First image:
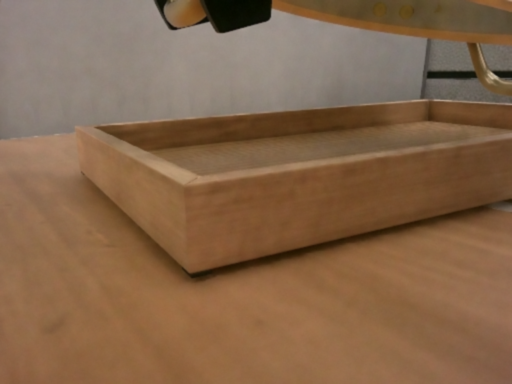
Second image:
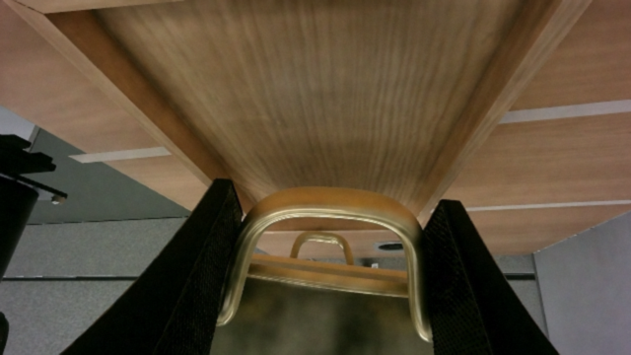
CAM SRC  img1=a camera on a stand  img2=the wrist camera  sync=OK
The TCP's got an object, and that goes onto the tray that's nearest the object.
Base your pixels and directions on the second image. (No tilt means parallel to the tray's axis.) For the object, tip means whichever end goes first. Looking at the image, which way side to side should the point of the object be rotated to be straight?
Left
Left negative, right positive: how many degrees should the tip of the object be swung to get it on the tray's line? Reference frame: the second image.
-6°
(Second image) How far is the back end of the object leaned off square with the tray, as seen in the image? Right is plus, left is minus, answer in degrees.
-6°
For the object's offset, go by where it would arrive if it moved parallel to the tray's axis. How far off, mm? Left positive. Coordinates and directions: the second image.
-1.4 mm
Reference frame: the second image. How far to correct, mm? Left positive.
1.4 mm
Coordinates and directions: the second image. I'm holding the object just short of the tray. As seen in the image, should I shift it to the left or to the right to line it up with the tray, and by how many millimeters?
To the left, 1.4 mm
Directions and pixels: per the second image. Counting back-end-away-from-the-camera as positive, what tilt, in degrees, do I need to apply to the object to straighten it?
-11 degrees
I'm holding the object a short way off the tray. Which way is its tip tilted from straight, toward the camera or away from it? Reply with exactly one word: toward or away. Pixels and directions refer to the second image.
toward
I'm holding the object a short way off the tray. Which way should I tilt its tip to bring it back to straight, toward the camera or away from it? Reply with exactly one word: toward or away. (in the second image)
away
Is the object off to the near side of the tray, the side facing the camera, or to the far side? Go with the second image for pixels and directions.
far
